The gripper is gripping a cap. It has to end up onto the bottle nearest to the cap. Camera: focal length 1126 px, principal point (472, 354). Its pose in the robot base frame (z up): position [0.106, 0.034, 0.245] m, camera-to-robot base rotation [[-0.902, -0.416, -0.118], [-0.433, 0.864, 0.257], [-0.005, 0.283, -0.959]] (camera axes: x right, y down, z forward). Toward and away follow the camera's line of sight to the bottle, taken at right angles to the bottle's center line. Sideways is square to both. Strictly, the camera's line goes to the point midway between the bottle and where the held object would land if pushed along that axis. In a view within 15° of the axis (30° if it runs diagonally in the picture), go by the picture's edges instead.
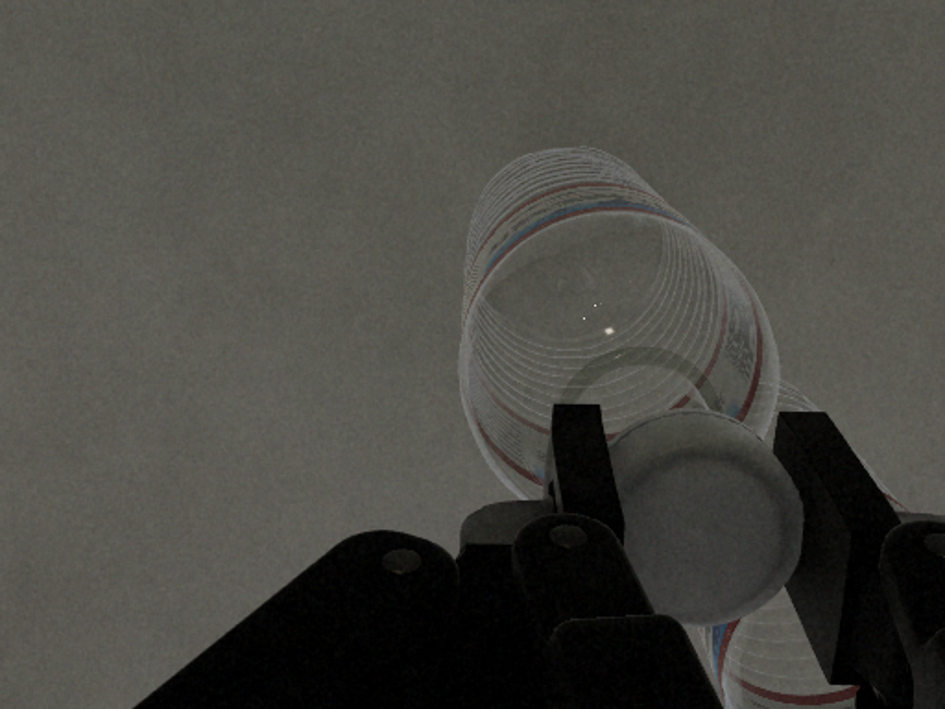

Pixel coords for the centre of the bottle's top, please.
(639, 431)
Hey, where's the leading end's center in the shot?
(684, 500)
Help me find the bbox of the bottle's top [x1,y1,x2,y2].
[554, 349, 725, 510]
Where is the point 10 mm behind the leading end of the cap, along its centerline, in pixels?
(696, 524)
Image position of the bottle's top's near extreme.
(607, 355)
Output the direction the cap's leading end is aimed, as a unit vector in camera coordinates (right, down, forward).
[0.01, -0.20, 0.98]
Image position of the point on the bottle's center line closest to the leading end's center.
(667, 504)
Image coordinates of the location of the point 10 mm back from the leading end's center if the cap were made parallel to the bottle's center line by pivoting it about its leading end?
(696, 529)
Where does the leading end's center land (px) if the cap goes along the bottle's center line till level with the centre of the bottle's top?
(652, 427)
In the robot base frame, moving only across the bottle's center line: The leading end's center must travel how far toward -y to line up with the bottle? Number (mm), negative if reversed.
-2
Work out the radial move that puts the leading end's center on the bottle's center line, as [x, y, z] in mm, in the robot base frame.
[1.8, 1.7, 0.0]
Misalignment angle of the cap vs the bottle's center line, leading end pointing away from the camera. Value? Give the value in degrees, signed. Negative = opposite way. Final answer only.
+4
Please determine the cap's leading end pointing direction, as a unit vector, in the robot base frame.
[-0.04, 0.07, -1.00]
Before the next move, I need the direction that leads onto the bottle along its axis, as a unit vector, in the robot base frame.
[0.00, 0.00, -1.00]
